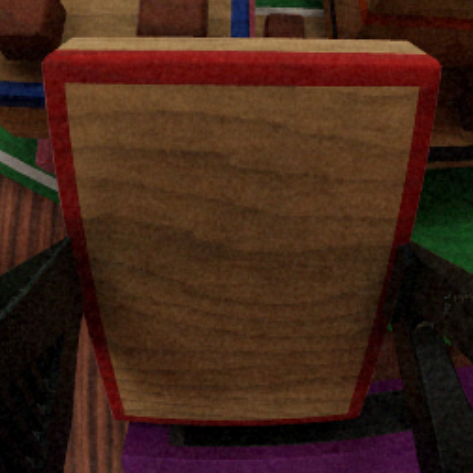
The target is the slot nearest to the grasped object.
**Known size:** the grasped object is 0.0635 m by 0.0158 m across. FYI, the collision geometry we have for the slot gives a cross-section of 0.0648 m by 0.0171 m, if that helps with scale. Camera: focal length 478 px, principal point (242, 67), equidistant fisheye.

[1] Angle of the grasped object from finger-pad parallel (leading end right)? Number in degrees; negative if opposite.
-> 0
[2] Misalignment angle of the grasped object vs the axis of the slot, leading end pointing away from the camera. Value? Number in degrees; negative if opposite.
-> 16
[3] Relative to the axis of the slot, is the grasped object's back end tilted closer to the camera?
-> yes
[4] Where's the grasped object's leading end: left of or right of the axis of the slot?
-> left
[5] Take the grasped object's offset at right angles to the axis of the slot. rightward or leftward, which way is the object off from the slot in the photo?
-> leftward
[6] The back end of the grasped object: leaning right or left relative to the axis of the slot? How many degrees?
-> 1 deg right
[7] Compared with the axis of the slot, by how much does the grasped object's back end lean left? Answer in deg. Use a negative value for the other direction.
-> -1
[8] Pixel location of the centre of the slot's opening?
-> (305, 420)
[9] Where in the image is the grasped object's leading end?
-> (236, 403)
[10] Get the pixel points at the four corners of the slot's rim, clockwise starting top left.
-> (183, 403), (409, 389), (430, 424), (179, 444)
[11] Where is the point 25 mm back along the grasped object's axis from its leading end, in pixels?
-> (237, 347)
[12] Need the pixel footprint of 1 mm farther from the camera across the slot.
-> 2.3
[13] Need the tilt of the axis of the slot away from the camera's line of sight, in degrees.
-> 48
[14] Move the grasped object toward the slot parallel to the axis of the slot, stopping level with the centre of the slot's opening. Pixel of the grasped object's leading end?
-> (235, 414)
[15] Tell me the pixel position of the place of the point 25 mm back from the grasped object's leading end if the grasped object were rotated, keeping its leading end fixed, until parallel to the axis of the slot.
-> (237, 329)
